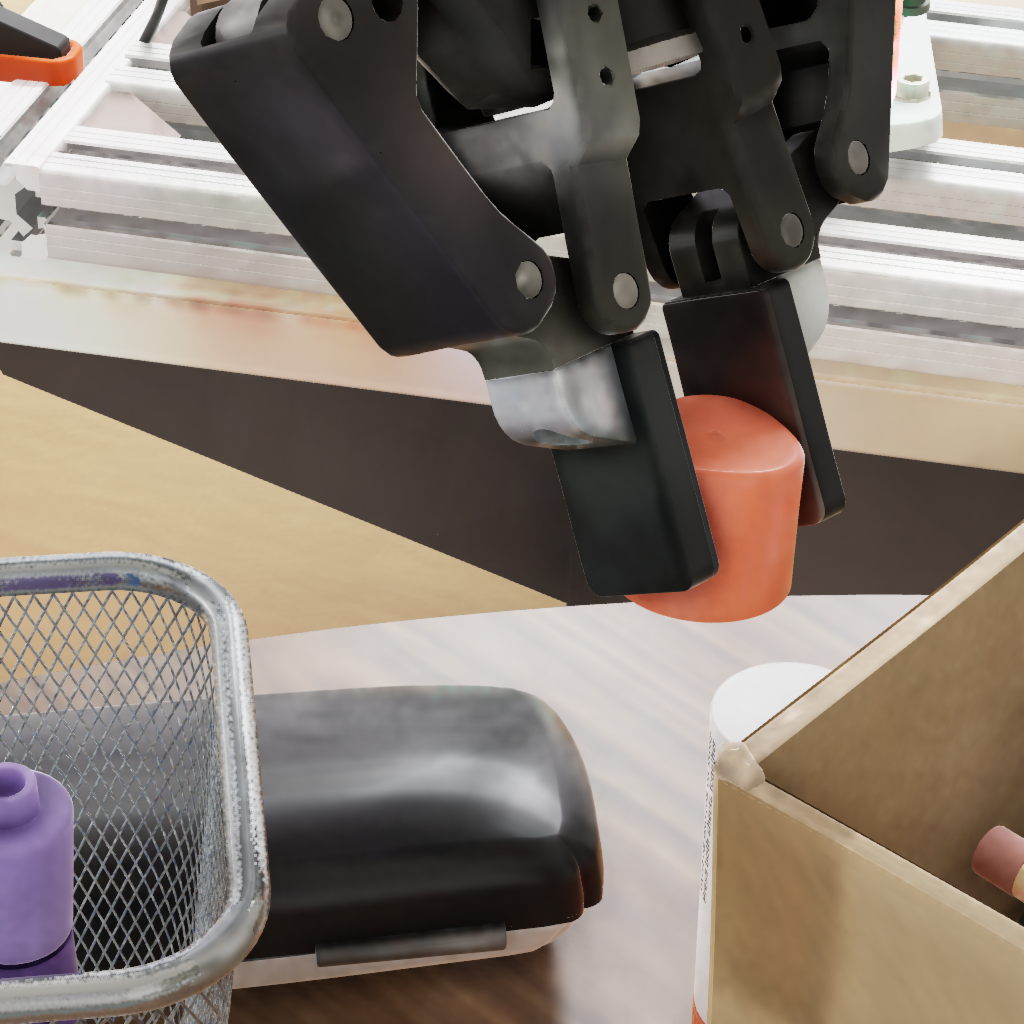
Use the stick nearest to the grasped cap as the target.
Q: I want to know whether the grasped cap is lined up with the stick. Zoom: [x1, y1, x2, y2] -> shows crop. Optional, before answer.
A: [420, 280, 1020, 880]
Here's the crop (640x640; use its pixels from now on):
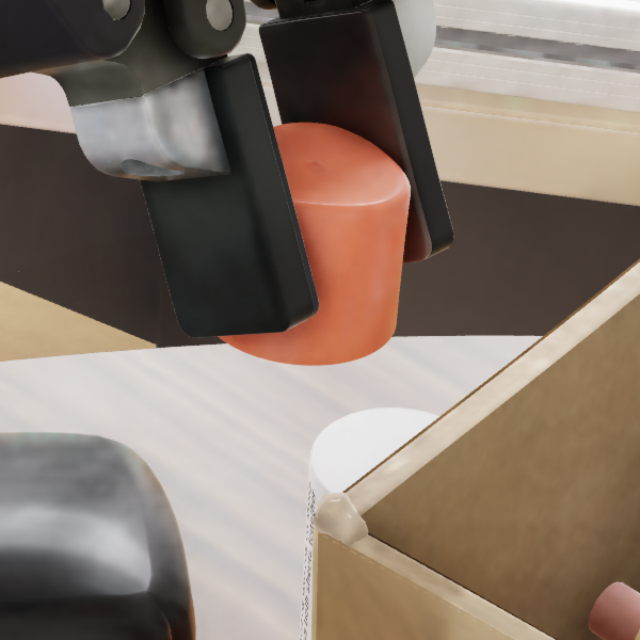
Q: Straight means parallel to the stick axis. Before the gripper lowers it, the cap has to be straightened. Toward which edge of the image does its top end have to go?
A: Left
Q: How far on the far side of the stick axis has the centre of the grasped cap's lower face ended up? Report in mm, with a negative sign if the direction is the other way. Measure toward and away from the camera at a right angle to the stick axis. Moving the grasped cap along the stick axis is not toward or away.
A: -3.3
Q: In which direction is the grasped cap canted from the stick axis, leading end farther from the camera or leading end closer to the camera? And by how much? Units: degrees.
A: 5.6 degrees closer
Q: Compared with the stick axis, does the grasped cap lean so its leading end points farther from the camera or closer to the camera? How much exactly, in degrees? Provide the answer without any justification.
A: 5.6 degrees closer
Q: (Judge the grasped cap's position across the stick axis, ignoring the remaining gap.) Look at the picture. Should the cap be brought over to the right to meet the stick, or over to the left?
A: right
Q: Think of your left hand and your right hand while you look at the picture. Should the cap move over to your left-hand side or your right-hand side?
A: It should move over to the right-hand side.
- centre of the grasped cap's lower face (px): (298, 315)
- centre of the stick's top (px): (398, 460)
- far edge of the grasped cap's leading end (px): (302, 268)
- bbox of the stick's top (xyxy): [310, 407, 486, 516]
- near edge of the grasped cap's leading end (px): (294, 366)
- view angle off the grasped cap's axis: 59.8 degrees
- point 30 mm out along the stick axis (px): (411, 296)
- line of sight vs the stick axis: 51.9 degrees
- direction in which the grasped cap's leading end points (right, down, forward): [-0.06, 0.87, 0.49]
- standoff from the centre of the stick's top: 27.6 mm
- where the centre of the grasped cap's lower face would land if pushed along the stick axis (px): (290, 467)
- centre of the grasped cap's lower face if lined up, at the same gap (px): (410, 309)
